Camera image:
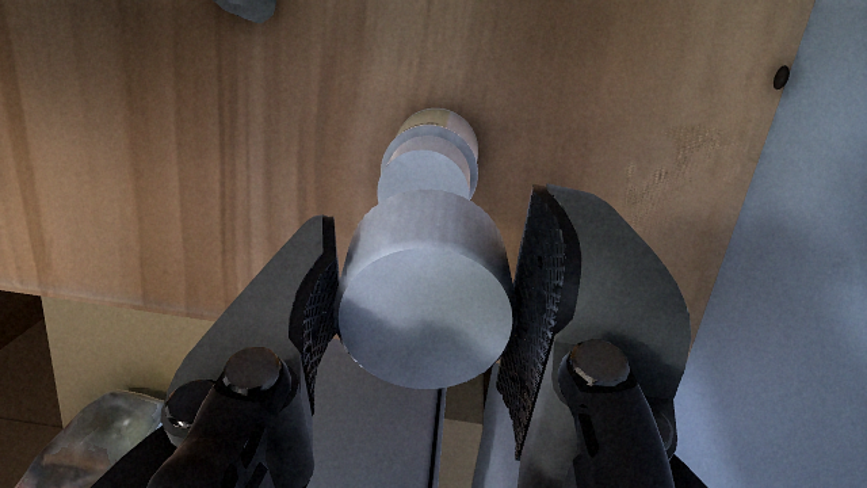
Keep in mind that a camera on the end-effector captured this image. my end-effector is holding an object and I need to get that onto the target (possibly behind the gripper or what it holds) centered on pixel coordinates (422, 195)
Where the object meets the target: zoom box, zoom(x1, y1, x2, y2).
zoom(190, 40, 570, 420)
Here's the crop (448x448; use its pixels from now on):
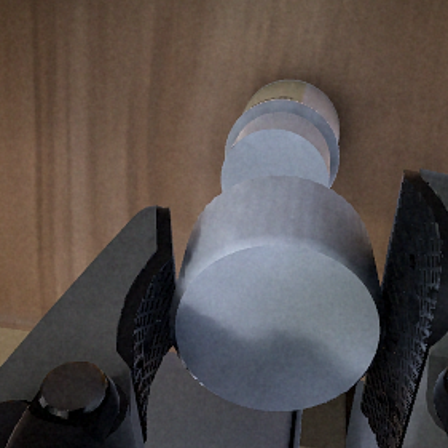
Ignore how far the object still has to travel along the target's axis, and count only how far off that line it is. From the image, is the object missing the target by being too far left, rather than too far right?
No
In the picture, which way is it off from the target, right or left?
right
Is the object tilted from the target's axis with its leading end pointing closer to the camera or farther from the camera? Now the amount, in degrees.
5° closer
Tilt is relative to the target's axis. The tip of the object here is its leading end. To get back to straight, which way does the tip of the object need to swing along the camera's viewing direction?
Away from the camera
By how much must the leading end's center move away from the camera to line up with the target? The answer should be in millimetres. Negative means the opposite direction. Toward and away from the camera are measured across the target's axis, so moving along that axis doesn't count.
7.7
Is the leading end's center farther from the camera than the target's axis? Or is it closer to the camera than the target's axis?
Closer
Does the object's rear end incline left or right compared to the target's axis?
Right
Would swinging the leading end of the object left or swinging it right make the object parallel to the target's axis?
Right
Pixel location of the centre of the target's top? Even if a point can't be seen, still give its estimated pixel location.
[274, 182]
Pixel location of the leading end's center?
[279, 260]
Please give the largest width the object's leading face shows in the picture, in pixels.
185
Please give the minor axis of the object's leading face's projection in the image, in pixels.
159
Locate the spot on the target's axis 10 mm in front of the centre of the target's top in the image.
[271, 193]
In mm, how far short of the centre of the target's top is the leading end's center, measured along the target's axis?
68.2 mm
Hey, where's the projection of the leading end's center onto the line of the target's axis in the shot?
[243, 287]
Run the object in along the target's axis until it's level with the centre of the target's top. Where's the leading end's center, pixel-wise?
[299, 162]
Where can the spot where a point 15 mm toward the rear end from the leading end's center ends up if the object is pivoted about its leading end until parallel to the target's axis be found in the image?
[272, 295]
